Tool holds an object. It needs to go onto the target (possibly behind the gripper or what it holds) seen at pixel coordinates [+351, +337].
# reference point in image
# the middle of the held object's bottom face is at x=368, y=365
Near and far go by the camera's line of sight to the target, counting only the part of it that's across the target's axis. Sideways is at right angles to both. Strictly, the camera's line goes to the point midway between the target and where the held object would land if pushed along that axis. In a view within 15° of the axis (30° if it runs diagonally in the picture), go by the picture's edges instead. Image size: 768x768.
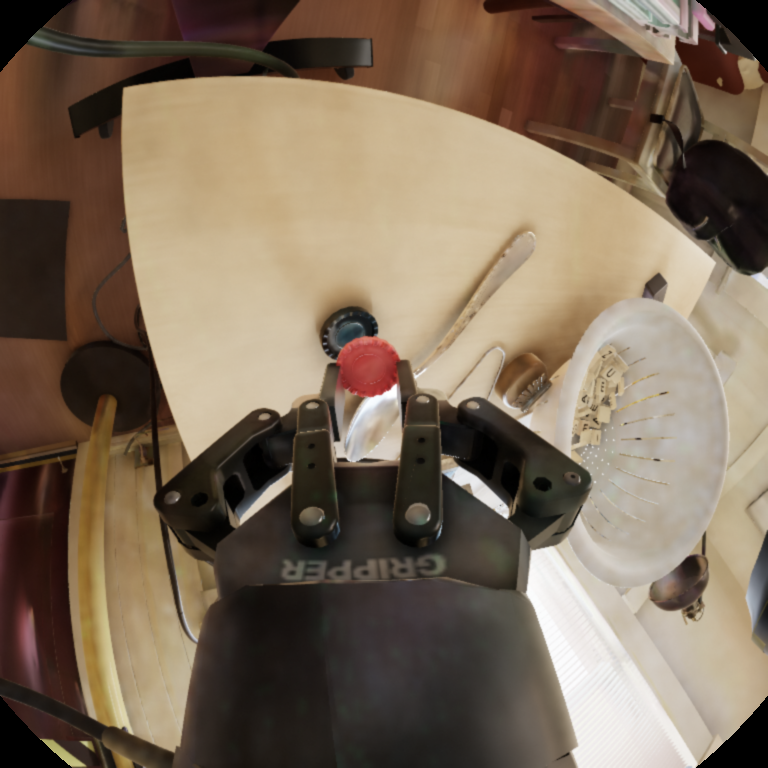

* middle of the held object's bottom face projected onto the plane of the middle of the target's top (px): x=354, y=344
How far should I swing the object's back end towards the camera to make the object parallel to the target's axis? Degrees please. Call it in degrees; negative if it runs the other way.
-24
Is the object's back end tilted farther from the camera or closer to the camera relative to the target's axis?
closer
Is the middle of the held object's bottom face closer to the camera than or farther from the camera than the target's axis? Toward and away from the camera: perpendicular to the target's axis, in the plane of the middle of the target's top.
farther
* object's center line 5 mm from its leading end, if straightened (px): x=372, y=371
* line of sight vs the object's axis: 27 degrees
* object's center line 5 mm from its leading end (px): x=368, y=369
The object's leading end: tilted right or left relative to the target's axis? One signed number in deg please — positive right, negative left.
13
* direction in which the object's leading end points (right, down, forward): [-0.06, -0.50, 0.87]
